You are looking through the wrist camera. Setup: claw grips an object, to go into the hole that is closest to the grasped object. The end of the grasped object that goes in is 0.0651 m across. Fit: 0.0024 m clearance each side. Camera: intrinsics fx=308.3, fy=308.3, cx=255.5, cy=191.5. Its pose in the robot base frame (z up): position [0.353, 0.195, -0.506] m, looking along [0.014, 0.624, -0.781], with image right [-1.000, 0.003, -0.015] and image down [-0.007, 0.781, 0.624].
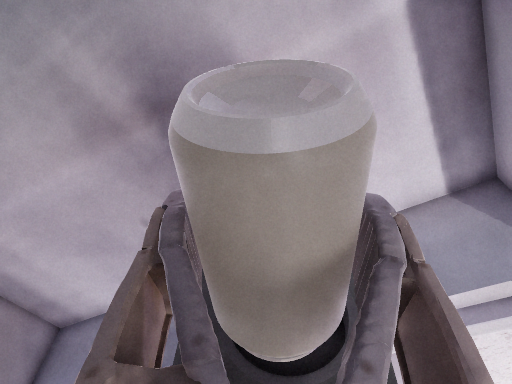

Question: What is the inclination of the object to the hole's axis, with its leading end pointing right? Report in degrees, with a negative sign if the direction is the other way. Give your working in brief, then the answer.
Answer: Leading end at [278, 310]
50 mm back along its center line: [276, 246]
If it were straight, that would be at [276, 248]
The difference has a component of 0.2 px left
At about 2.27 px/mm, that's 0.2 / 2.27 = 0.1 mm
Its tail end leans asin(0.1 / 50) = 0° that way
Final answer: 0

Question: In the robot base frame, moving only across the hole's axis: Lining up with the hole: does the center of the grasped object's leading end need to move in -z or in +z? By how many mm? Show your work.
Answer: Move right ≈ 4.3 mm, along [-1.00, -0.07, 0.03]
Move away from the camera ≈ 7.1 mm, along [-0.03, 0.00, -1.00]
z: 4.3 × 0.03 + 7.1 × -1.0 = -7.0 mm
Final answer: -z, 7.0 mm

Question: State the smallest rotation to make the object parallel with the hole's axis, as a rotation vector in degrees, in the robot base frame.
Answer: [-2, 0, 0]

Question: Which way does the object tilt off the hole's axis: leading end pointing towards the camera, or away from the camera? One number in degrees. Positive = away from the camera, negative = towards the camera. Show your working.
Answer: Leading end at [278, 310]
50 mm back along its center line: [276, 246]
If it were straight, that would be at [276, 248]
The difference has a component of 2.4 px away from the camera
At about 1.74 px/mm, that's 2.4 / 1.74 = 1.4 mm
Its tail end leans asin(1.4 / 50) = 2° that way, so its leading end points towards the camera
Final answer: -2

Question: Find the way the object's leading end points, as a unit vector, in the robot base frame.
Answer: [-0.07, 1.00, 0.03]

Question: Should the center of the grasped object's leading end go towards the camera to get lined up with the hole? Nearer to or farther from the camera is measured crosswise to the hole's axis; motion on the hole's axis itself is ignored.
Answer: No

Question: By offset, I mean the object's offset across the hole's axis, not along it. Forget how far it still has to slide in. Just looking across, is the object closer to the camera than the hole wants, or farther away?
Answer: closer
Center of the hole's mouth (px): [286, 310]
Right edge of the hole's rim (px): [347, 311]
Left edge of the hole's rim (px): [227, 310]
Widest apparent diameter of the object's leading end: 102 px
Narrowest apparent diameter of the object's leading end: 93 px
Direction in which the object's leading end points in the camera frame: [0.07, 0.80, 0.60]
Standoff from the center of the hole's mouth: 12.8 mm
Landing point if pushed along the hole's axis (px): [279, 322]
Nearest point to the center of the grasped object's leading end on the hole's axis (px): [286, 298]
